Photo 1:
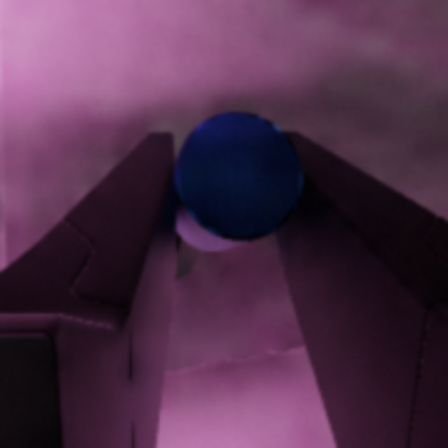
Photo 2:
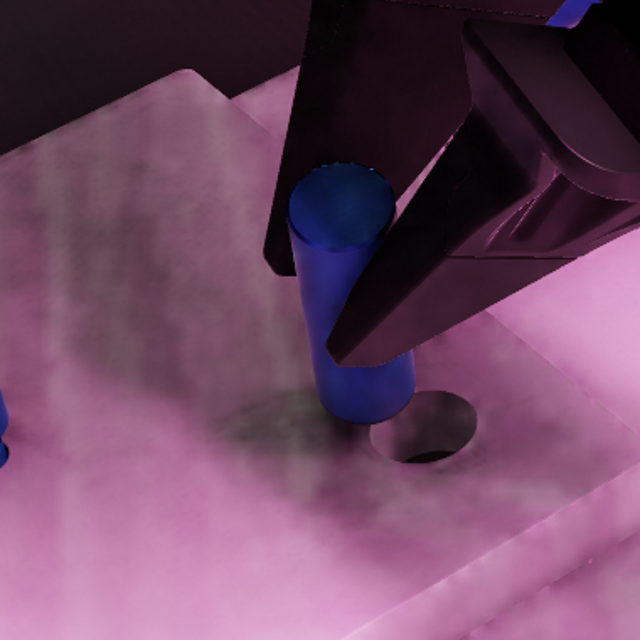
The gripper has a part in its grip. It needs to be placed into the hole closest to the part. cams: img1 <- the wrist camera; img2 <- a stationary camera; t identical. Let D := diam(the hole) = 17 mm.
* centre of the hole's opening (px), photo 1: (162, 235)
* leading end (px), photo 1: (210, 208)
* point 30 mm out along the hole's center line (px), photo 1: (220, 240)
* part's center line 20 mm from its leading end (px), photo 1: (219, 197)
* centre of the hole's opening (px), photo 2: (423, 426)
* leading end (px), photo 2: (366, 383)
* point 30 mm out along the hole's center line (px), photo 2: (395, 282)
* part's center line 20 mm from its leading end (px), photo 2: (356, 315)
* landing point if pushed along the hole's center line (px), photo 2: (372, 413)
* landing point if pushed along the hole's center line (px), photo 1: (199, 208)

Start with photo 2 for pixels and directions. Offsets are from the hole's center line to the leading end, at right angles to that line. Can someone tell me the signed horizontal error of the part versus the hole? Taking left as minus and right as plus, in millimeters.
-7.7 mm

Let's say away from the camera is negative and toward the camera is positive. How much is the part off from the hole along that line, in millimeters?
-5.4 mm

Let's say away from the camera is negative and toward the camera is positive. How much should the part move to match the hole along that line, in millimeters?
+5.4 mm

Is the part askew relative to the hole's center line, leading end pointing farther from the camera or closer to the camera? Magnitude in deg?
18° farther

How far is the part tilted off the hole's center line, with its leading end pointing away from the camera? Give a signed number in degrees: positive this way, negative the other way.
18

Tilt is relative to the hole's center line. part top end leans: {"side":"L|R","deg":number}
{"side":"R","deg":2}

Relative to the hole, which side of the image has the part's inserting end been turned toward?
Left
